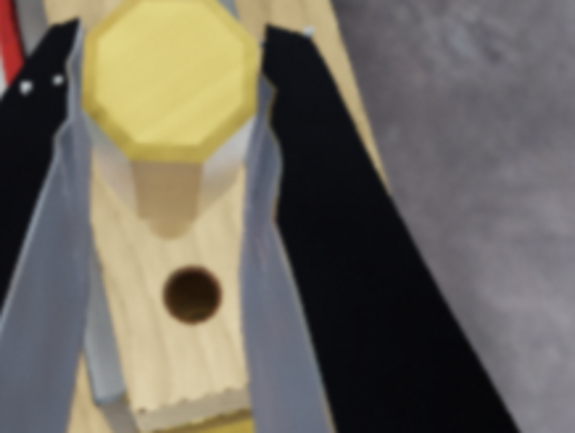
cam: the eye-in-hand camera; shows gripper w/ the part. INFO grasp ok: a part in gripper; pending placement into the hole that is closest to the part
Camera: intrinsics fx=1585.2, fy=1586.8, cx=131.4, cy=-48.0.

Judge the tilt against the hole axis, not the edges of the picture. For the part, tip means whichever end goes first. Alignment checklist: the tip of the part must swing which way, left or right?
right
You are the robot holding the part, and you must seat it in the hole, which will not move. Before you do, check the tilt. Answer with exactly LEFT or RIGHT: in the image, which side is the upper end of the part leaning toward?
RIGHT
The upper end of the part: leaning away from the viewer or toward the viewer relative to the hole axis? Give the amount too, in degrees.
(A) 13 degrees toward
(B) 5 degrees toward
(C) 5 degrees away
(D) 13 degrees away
A
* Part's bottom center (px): (169, 213)
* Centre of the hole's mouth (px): (192, 294)
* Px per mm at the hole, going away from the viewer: 7.6
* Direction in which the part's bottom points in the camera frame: [0.02, 0.28, 0.96]
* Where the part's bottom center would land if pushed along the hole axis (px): (192, 296)
